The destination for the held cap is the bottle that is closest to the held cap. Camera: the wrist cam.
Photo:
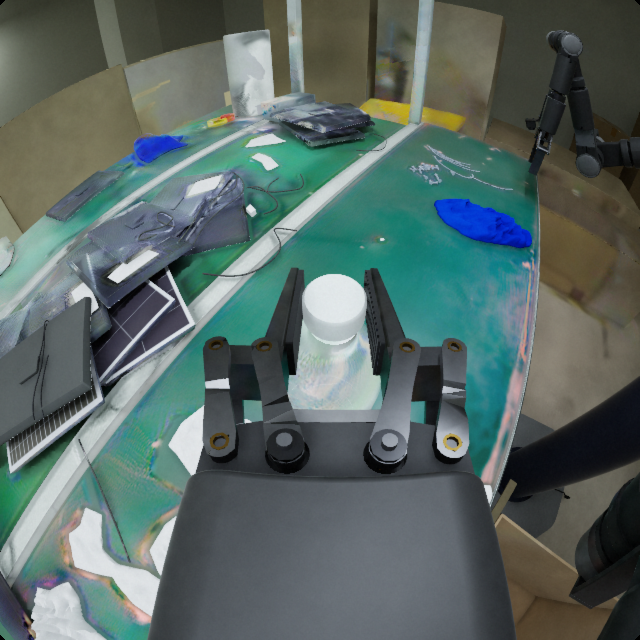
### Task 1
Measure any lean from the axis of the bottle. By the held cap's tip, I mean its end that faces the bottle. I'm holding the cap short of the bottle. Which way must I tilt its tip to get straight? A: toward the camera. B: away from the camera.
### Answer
A
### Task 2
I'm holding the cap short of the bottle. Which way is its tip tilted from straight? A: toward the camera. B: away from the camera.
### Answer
B
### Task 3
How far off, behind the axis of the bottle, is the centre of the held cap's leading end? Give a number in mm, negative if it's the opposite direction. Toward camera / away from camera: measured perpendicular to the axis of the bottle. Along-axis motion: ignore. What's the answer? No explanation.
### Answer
-2
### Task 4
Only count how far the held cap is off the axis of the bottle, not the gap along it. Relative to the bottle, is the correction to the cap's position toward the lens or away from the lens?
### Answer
Away from the lens
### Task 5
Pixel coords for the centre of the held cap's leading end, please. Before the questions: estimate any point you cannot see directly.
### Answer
x=334, y=314
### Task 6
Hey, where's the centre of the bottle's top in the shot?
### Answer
x=333, y=323
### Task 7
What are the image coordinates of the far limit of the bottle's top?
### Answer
x=334, y=304
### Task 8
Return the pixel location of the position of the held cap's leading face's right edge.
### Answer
x=365, y=315
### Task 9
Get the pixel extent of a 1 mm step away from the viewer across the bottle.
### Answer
1.3
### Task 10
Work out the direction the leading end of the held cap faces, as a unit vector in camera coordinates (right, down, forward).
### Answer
[0.02, 0.53, 0.85]
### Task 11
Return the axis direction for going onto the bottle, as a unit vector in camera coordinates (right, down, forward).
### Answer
[0.01, 0.59, 0.81]
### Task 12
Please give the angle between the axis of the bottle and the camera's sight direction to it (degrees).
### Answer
35°
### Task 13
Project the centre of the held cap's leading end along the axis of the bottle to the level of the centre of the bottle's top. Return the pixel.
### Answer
x=333, y=326
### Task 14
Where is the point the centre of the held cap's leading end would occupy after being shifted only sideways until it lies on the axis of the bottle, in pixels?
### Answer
x=334, y=311
